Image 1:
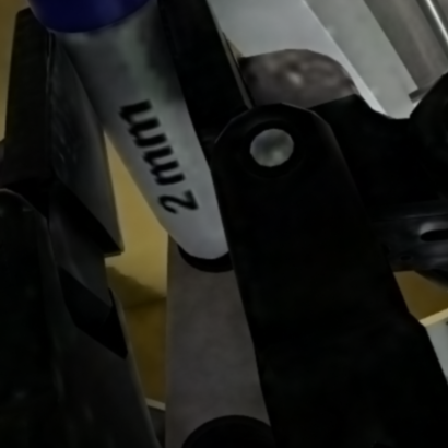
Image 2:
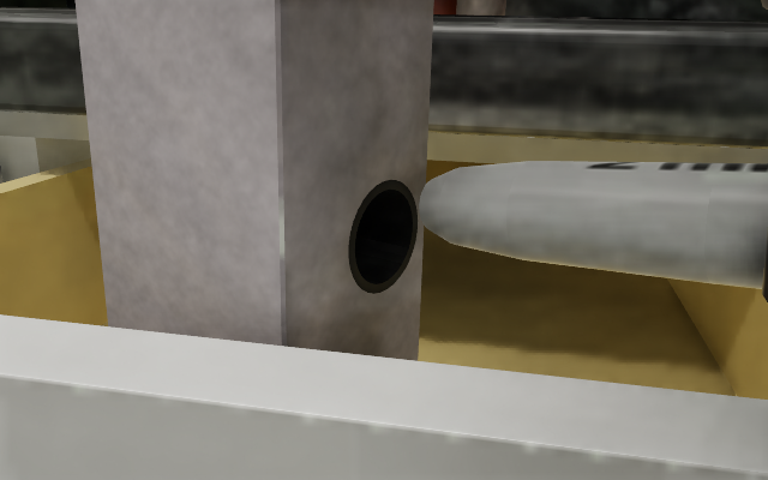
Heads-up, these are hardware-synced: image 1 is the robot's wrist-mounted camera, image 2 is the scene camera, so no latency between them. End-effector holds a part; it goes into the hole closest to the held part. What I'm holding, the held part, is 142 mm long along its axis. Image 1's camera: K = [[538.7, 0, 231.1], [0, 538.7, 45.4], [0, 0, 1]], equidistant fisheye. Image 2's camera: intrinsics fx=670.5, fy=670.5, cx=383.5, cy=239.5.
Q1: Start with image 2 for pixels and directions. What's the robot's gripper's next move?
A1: Tilt the part's rear end 6° down in the image, pivoting on its leading end. Shift the part 8 mm down in the image and 3 mm away from the camera. Then slide it straight in.
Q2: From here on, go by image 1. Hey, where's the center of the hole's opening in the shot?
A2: [220, 236]
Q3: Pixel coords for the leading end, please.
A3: [213, 241]
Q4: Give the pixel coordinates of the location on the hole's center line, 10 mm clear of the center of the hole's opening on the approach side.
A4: [212, 217]
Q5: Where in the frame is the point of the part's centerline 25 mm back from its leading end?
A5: [188, 194]
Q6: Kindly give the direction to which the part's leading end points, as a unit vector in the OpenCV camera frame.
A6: [0.19, 0.72, 0.67]
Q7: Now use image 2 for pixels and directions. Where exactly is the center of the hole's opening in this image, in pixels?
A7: [385, 237]
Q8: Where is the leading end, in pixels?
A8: [431, 204]
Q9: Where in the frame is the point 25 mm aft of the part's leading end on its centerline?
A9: [552, 212]
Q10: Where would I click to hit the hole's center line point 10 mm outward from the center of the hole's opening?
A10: [425, 246]
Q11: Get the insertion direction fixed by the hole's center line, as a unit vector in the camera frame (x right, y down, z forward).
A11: [-0.82, -0.19, 0.54]
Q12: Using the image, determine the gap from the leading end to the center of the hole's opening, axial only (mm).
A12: 11
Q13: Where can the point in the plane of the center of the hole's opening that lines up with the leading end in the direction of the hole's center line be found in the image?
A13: [386, 195]
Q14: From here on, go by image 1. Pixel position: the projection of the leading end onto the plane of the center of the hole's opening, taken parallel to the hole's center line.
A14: [222, 262]
